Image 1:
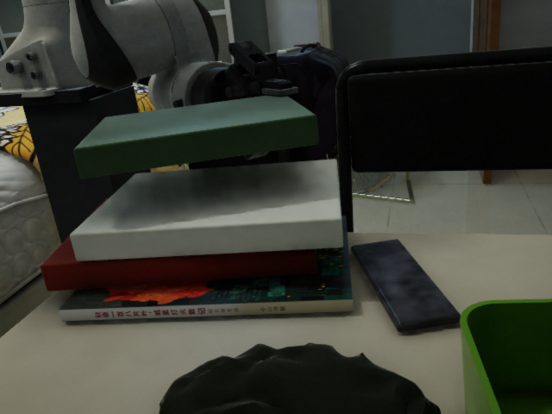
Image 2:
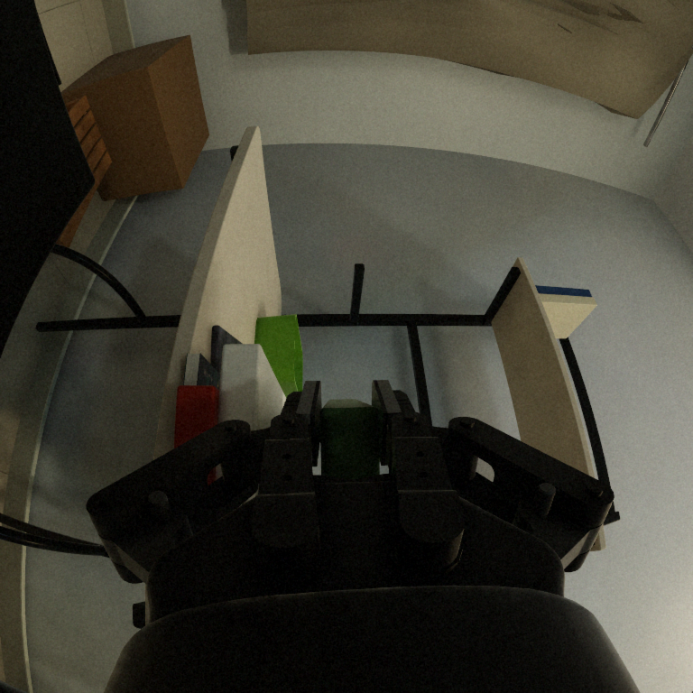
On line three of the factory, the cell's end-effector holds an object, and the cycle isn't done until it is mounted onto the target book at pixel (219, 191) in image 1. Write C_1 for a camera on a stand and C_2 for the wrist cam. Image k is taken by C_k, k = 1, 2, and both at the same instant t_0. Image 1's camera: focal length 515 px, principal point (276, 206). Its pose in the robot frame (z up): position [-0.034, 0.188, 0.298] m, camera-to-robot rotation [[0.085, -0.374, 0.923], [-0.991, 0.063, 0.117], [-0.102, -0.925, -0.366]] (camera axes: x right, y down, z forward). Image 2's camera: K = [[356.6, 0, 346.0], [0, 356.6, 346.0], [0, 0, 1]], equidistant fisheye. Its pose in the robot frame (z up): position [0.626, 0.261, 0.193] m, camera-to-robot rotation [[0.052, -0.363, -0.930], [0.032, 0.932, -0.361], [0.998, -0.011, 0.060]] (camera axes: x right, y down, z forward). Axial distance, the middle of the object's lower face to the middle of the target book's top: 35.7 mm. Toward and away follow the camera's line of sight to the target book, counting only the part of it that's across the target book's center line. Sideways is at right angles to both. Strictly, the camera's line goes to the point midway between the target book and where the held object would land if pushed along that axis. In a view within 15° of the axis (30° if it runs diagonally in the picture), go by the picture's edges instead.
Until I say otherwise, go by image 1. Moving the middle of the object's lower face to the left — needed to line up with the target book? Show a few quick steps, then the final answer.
Leading end at (201, 141), target book at (219, 191)
Gap along the axis ≈ 35.7 mm
Pushed straight on, it lands at (207, 180)
Its miss has a component of 10.5 px to the left
Scale that way ≈ 1.15 px/mm
Offset = 10.5 / 1.15 = 9.1 mm
So: No
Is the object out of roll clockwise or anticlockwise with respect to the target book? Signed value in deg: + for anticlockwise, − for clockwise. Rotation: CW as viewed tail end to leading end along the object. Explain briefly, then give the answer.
Across its leading end, its midline runs from (97, 156) to (300, 127)
Matched to the target book, that would run from (104, 150) to (302, 132)
So it's rolled about 14° anticlockwise
So: +14
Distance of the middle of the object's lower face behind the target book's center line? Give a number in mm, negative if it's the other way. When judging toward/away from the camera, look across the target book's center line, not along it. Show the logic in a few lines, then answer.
Image 1: leading end at (201, 141), target book at (219, 191)
Image 2: leading end at (328, 544), target book at (277, 512)
Let g be the gap along the axis, d the offset away from image 1's camera, and s the offset to the right in image 1
s ≈ -9.1 mm
In image 1 it looks 45.4 mm out along the axis: 0.95 g + 0.32 d = 45.4
In image 2 it looks 31.1 mm out along the axis: 0.99 g - 0.13 d - 0.05 s = 31.1
Solving: g = 35.7 mm, d = 36.0 mm
So: +36.0
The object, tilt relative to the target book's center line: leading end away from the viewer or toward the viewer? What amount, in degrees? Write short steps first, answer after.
If it were straight, the object would be seen about 77° from end-on
It's seen about 78° from end-on
Its tail end leans 78 - 77 = 1° away from the viewer, so its leading end points toward the viewer
So: 1° toward
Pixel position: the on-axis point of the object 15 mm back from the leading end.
(198, 125)
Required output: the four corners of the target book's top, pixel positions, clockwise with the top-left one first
(68, 234), (134, 172), (336, 158), (341, 218)
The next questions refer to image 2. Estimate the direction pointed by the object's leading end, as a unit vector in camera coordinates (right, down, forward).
[-1.00, 0.01, -0.03]
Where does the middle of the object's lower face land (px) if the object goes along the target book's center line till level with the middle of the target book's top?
(270, 544)
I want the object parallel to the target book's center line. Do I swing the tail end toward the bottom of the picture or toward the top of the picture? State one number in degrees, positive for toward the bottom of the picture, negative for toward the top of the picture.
-1
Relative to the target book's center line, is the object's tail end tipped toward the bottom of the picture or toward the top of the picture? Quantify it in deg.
1° down
